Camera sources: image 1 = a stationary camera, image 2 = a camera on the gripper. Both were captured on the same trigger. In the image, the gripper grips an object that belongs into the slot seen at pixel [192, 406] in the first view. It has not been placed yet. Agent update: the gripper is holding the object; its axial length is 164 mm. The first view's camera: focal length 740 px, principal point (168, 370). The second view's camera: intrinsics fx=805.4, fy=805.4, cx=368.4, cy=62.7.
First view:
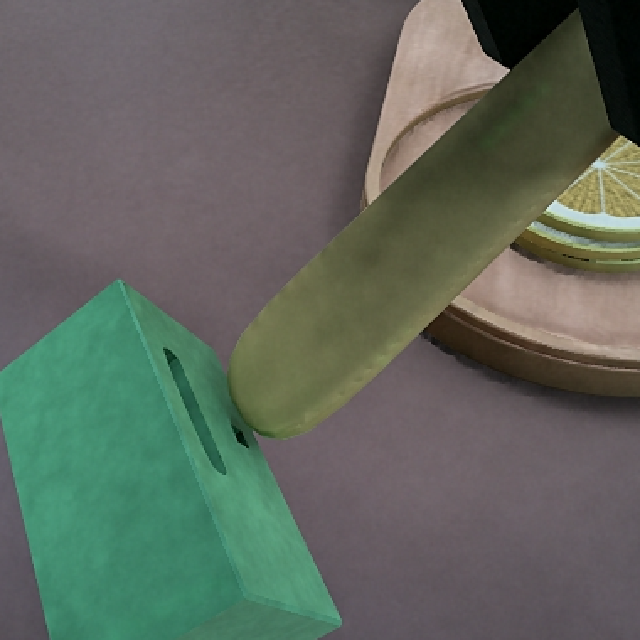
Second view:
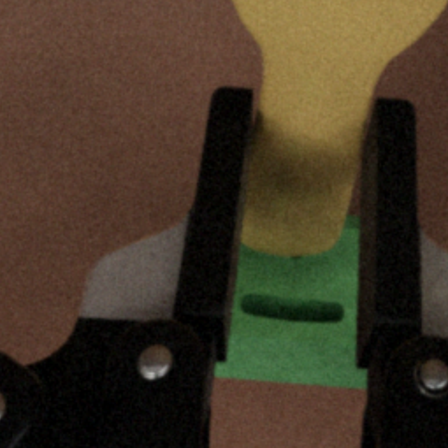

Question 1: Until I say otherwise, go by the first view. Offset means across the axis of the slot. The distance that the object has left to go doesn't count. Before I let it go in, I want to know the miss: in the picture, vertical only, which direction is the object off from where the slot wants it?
Down

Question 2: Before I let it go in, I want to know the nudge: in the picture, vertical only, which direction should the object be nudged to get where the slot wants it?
Up

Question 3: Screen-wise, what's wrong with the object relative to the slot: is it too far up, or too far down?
It's too far down on the screen.

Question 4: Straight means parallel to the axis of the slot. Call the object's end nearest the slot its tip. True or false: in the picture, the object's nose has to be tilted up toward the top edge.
True

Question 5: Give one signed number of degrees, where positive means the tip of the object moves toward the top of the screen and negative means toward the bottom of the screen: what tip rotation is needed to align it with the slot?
9.2

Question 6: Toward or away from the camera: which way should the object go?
Toward the camera

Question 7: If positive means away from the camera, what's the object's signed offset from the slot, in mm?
+14 mm

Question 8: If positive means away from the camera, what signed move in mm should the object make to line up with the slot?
-14 mm

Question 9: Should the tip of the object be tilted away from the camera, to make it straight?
No

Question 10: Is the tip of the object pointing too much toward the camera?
No

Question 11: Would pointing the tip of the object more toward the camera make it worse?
No
